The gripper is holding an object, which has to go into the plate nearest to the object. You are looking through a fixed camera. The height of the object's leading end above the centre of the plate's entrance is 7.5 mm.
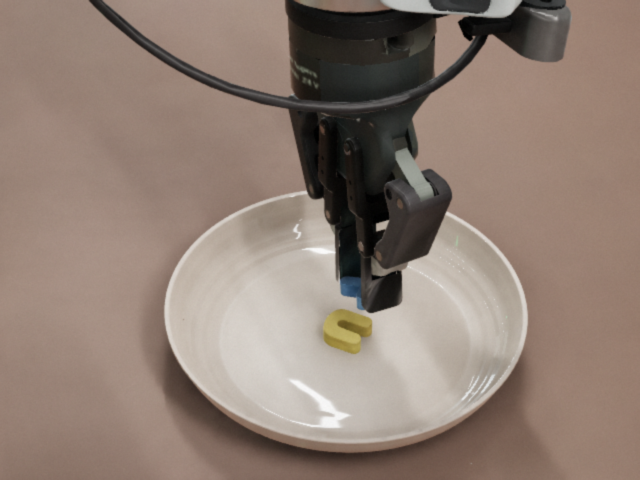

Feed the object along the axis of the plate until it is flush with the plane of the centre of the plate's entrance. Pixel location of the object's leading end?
(368, 305)
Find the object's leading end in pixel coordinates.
(368, 295)
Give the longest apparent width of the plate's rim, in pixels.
352 px
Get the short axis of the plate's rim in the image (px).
244 px
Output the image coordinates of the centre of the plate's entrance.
(346, 308)
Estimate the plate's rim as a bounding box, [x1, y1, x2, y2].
[169, 192, 520, 438]
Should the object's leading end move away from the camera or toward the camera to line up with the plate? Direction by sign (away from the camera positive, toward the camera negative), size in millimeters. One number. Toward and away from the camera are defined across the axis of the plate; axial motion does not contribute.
-3.1
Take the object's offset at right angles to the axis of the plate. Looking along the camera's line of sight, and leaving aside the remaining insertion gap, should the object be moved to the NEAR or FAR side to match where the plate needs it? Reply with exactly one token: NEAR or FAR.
NEAR
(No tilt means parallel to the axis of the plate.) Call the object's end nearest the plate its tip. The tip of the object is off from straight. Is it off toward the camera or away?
toward
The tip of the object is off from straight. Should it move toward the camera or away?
away
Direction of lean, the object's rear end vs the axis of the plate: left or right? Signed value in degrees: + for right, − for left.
-4
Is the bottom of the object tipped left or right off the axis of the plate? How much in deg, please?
Right, 4°
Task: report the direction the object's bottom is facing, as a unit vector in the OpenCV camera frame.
[0.05, 0.84, 0.54]
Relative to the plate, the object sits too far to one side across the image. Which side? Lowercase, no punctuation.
right
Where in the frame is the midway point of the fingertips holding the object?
(367, 294)
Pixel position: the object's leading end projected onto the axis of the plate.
(346, 298)
